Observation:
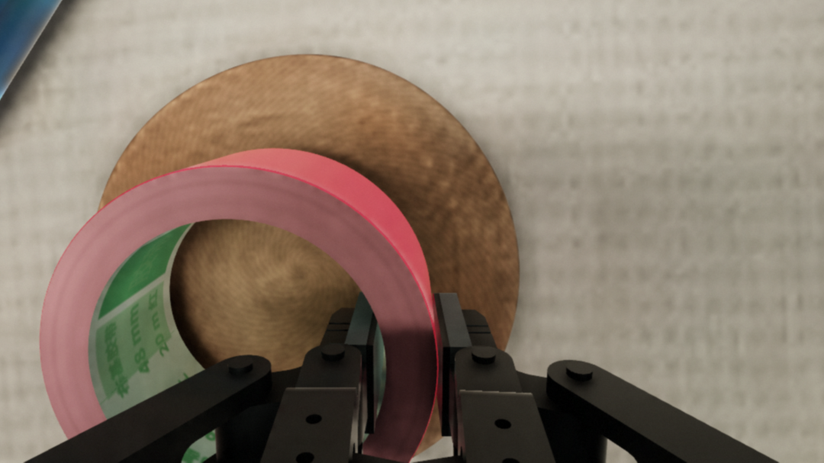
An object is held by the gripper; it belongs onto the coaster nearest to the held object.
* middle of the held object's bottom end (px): (279, 298)
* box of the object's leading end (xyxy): [132, 148, 430, 435]
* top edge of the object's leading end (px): (273, 148)
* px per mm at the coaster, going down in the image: 2.7
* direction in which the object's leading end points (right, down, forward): [0.05, -0.16, 0.99]
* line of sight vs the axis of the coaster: 15.7°
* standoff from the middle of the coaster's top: 14.0 mm
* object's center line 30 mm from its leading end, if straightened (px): (254, 325)
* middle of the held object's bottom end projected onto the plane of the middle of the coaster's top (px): (289, 288)
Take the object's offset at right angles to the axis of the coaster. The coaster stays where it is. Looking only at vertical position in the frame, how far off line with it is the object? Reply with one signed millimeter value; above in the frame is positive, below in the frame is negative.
-5.7 mm
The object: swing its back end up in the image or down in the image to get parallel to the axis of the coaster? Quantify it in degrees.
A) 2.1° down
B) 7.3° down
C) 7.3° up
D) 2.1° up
C
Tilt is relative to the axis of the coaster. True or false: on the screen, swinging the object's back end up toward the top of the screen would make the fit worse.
False
